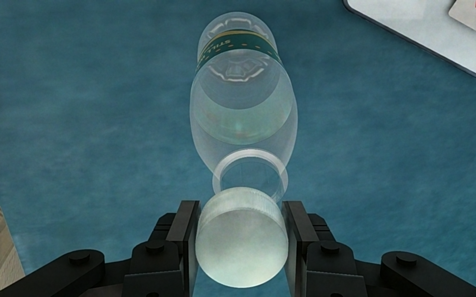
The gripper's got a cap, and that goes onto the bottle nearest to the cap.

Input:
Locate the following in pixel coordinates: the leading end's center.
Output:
[241, 224]
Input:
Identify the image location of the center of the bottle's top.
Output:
[252, 207]
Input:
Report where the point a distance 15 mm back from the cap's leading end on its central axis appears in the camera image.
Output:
[241, 247]
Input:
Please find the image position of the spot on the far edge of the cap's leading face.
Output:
[243, 259]
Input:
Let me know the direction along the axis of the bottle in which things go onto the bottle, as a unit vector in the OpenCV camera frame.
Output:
[-0.03, -0.48, 0.88]
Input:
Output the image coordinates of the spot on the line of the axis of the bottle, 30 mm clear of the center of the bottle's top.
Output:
[258, 265]
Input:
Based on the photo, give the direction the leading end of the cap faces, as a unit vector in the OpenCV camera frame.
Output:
[-0.01, -0.35, 0.94]
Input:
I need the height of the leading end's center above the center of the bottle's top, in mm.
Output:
6.1 mm
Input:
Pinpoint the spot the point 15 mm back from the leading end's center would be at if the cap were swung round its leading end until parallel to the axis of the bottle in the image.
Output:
[242, 252]
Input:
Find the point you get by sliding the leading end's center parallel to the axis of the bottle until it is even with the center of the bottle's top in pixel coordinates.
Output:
[240, 213]
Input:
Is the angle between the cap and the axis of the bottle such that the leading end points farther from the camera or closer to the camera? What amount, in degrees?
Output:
Farther, 8°
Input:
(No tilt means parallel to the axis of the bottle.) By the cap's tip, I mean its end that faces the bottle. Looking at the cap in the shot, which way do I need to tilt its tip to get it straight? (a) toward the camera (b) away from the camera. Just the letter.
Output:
a
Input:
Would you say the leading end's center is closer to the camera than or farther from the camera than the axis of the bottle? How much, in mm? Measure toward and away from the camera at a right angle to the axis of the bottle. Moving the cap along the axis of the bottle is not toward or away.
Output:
Farther, 2.6 mm
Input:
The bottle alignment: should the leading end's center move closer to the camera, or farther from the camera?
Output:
Closer
